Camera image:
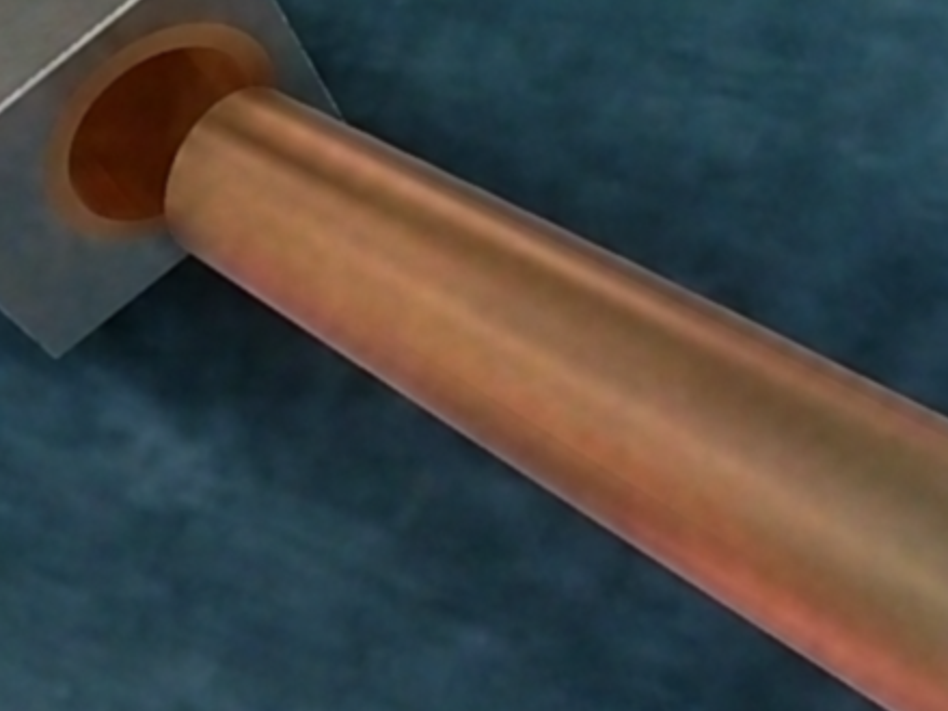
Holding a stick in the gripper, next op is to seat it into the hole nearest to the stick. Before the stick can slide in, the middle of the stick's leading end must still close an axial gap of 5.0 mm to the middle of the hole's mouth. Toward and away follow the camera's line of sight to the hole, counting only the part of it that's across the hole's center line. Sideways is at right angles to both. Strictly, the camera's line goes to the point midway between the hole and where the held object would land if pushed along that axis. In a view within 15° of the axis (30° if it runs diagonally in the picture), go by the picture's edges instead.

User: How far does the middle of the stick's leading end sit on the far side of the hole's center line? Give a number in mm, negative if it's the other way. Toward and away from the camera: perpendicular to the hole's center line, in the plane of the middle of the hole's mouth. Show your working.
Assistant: Leading end at [228, 169], hole at [163, 137]
Gap along the axis ≈ 5.0 mm
Pushed straight in, it lands at [209, 146]
Its miss has a component of 37.1 px further from the camera
Scale that way ≈ 5.15 px/mm
Offset = 37.1 / 5.15 = 7.2 mm
Answer: 7.2
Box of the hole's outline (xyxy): [68, 46, 254, 221]
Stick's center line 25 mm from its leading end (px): [379, 255]
